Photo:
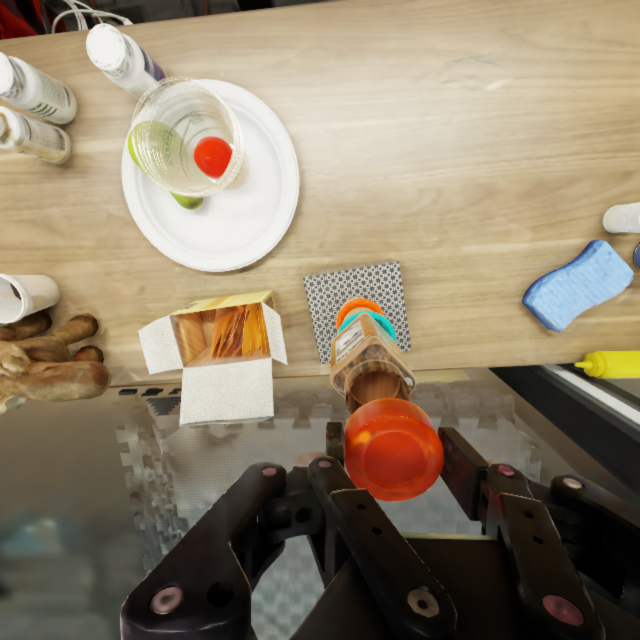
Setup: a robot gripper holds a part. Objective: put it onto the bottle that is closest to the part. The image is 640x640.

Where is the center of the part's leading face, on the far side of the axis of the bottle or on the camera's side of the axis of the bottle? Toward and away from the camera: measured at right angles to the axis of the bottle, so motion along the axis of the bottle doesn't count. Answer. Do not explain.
far side
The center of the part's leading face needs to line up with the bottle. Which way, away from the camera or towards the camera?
towards
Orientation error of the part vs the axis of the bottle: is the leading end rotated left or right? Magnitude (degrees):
left, 1 degree
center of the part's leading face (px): (388, 440)
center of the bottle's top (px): (377, 398)
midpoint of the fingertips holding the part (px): (387, 441)
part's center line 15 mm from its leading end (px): (394, 460)
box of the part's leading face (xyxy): [342, 397, 434, 480]
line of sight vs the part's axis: 34 degrees
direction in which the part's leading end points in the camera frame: [0.02, -0.23, 0.97]
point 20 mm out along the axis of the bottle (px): (382, 416)
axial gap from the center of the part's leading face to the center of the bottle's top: 34 mm
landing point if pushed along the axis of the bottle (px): (379, 405)
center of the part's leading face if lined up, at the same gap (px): (386, 431)
